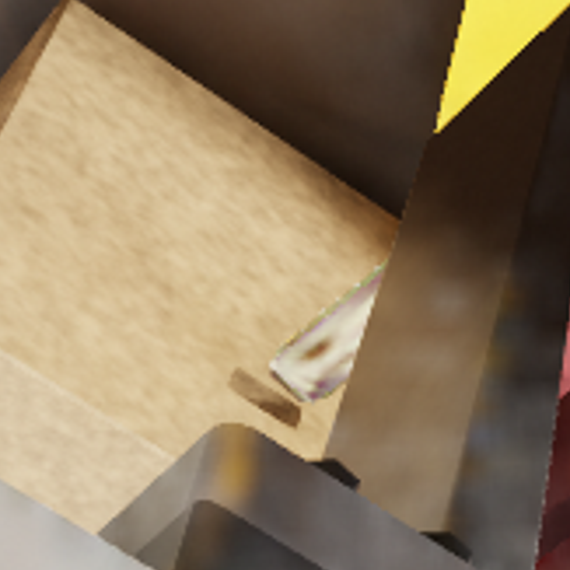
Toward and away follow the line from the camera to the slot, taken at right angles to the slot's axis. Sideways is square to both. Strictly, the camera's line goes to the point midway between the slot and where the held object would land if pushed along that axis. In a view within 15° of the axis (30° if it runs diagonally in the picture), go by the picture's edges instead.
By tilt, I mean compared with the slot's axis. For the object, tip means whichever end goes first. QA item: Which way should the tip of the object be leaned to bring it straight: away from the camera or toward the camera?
The tip should be leaned 4.5° toward the camera.
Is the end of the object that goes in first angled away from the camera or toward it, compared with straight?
away
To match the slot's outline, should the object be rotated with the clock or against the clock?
against
